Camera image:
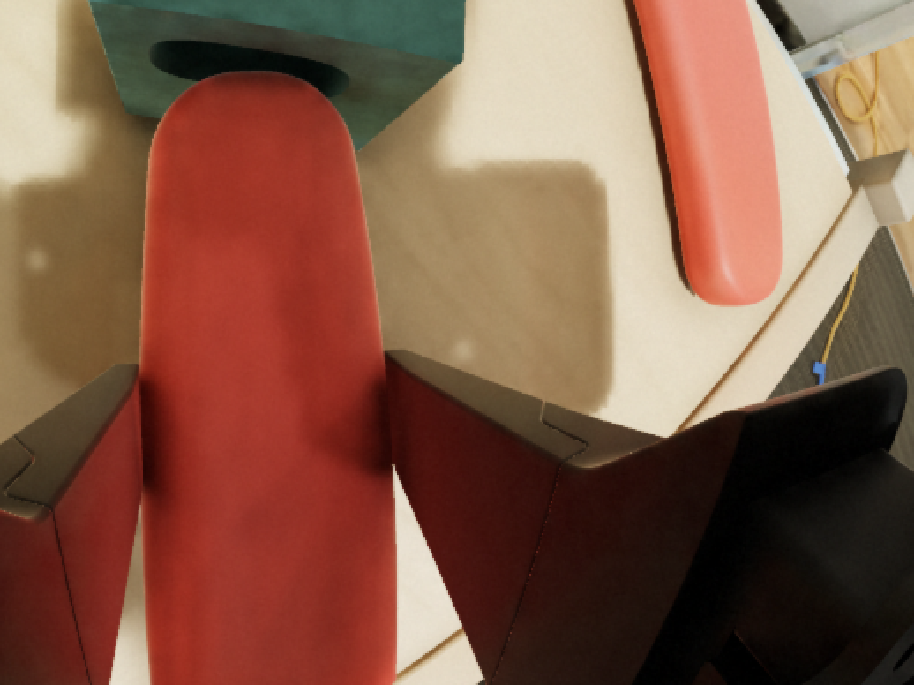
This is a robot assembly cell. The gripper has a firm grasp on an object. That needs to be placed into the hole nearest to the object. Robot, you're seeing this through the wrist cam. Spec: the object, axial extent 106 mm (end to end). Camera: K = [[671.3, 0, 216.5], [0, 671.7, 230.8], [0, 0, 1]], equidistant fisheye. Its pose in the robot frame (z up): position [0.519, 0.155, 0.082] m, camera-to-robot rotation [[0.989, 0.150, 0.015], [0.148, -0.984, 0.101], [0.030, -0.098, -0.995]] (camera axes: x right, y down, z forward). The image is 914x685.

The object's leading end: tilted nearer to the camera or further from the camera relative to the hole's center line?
Further
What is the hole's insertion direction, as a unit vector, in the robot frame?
[0.00, 1.00, 0.00]
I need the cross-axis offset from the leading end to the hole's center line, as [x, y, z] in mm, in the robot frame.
[0.1, 0.0, -2.2]
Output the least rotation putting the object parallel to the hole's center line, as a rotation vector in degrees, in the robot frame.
[4, 0, -11]
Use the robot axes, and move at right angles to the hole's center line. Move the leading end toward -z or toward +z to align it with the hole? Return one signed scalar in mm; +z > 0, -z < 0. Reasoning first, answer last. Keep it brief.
Move to the right ≈ 0.0 mm, along [1.00, 0.00, 0.03]
Move further from the camera ≈ 2.2 mm, along [0.03, 0.00, -1.00]
z: 0.0 × 0.03 + 2.2 × -1.0 = -2.2 mm
Final answer: -2.2
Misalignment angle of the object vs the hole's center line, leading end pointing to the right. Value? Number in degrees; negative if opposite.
-11
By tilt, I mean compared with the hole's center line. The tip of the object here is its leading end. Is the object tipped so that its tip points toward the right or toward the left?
Its tip points toward the left.
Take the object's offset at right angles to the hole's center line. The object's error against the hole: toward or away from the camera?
Toward
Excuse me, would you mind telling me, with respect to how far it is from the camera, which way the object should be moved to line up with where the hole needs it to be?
Farther from the camera
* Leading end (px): x=247, y=80
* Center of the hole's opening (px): x=248, y=70
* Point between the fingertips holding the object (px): x=253, y=389
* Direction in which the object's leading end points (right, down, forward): [-0.04, -0.98, 0.17]
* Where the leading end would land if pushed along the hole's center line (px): x=249, y=66
